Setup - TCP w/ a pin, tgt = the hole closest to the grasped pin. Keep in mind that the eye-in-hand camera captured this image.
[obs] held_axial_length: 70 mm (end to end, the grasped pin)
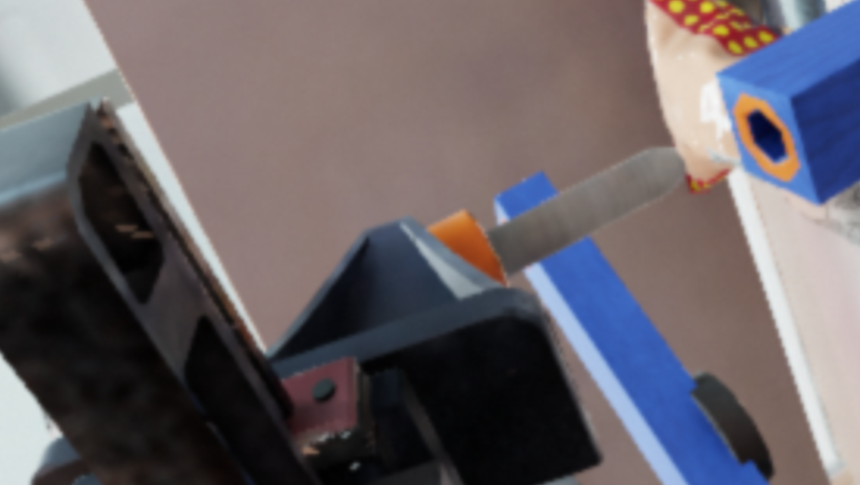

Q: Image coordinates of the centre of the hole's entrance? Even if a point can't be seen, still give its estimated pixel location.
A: [764, 137]
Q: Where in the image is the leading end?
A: [678, 161]
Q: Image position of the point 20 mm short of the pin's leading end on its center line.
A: [596, 203]
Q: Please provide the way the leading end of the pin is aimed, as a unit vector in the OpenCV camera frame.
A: [0.88, -0.40, 0.27]
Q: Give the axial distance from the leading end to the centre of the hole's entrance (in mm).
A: 21.1
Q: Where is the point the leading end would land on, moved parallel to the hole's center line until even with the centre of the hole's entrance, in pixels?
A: [757, 116]
